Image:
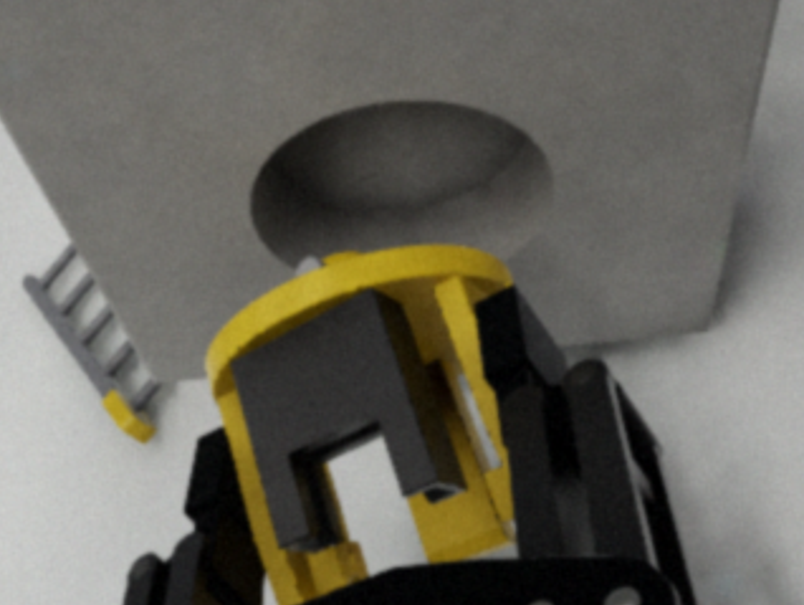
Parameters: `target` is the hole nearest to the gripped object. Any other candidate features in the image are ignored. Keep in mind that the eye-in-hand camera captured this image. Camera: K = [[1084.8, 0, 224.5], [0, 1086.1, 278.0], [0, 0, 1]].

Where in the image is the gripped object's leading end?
(337, 267)
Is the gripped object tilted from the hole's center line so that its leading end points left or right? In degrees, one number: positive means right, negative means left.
-14
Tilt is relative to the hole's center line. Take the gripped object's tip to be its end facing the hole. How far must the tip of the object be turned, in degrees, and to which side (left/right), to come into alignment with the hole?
14 degrees, right
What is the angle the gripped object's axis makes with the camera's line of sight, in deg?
63°
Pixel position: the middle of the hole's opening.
(399, 206)
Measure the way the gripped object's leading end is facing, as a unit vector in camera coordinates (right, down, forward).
[-0.23, -0.85, 0.47]
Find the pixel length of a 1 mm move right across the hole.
4.9
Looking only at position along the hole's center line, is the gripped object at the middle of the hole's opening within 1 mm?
No
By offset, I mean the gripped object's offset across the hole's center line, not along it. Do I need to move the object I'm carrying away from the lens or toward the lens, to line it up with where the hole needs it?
I need to move it away from the lens.
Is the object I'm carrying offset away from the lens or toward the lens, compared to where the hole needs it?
It's offset toward the lens.
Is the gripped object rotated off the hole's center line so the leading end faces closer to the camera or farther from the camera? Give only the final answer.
Closer
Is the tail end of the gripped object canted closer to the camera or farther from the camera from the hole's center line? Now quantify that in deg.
Farther, 8°
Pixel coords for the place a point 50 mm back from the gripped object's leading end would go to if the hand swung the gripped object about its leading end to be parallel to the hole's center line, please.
(345, 505)
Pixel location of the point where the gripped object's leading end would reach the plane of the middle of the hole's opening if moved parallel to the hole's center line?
(335, 201)
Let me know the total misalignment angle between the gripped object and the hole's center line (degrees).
17°
